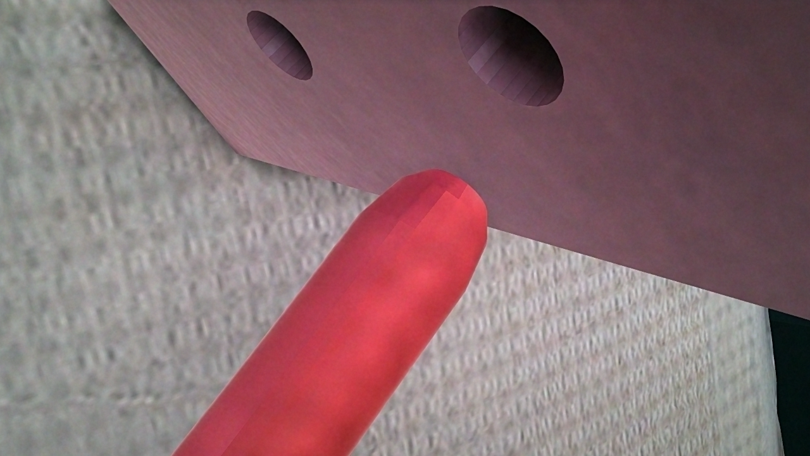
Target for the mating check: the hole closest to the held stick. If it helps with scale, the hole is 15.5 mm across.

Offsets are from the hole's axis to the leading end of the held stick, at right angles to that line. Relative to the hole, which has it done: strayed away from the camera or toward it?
away

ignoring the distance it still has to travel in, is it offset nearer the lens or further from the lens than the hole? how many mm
further from the lens, 2 mm

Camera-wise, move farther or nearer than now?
Nearer

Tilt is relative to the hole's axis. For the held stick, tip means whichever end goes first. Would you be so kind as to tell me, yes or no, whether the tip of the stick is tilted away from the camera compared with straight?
Yes

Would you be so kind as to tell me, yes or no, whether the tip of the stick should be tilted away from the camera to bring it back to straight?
No

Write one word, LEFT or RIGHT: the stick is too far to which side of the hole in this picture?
RIGHT
